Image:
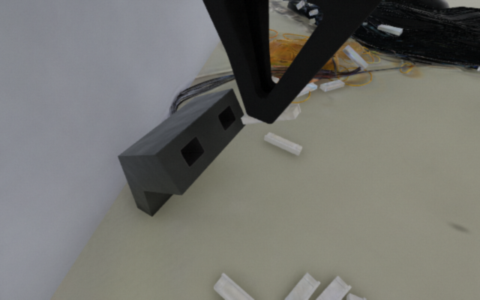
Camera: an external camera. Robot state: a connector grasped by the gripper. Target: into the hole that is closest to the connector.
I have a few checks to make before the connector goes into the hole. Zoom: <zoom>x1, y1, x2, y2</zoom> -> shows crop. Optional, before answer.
<zoom>190, 70, 290, 170</zoom>
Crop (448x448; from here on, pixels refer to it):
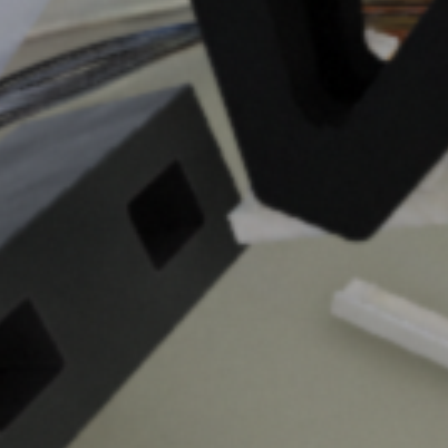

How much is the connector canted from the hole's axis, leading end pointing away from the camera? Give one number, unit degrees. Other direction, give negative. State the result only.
-3
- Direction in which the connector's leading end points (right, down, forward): [-0.81, 0.03, 0.58]
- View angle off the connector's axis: 56°
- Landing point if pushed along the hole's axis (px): (186, 221)
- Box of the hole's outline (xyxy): [123, 157, 207, 273]
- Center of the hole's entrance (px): (167, 214)
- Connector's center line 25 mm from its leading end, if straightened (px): (422, 188)

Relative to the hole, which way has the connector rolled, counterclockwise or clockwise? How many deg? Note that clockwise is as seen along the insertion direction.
Clockwise, 2°
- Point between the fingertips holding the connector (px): (327, 200)
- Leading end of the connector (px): (242, 214)
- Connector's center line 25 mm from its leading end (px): (428, 191)
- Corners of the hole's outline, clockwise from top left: (123, 207), (177, 157), (207, 221), (156, 273)

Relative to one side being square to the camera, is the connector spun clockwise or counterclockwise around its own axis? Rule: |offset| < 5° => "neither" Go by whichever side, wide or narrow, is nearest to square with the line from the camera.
Counterclockwise
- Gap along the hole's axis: 9.1 mm

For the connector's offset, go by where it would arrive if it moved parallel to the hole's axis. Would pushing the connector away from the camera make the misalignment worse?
Yes

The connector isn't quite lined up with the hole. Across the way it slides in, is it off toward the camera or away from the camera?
away
